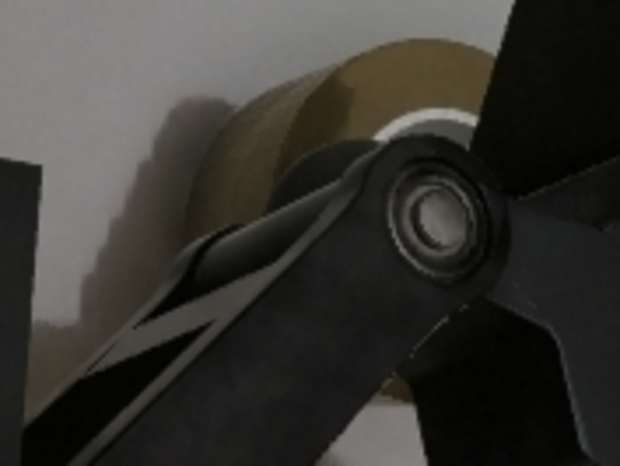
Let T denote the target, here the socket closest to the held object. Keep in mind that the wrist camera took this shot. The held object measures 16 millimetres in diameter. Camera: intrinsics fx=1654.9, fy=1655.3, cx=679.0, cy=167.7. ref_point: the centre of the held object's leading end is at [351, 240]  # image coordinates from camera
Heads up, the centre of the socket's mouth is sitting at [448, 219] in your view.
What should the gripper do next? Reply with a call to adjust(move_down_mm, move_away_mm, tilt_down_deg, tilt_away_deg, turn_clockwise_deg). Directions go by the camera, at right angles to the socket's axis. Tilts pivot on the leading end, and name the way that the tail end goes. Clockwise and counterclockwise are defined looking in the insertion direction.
adjust(-0.2, 10.1, -1, 0, 0)

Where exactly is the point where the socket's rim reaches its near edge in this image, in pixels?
[356, 237]

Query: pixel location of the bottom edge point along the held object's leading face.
[369, 336]

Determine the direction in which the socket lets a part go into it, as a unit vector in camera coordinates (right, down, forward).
[-0.60, 0.12, 0.79]

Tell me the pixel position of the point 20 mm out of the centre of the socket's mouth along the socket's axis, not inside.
[575, 194]

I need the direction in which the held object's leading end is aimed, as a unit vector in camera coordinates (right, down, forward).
[-0.60, 0.11, 0.79]

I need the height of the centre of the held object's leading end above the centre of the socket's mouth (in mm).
1.6 mm

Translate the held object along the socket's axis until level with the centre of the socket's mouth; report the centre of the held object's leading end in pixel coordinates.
[342, 241]
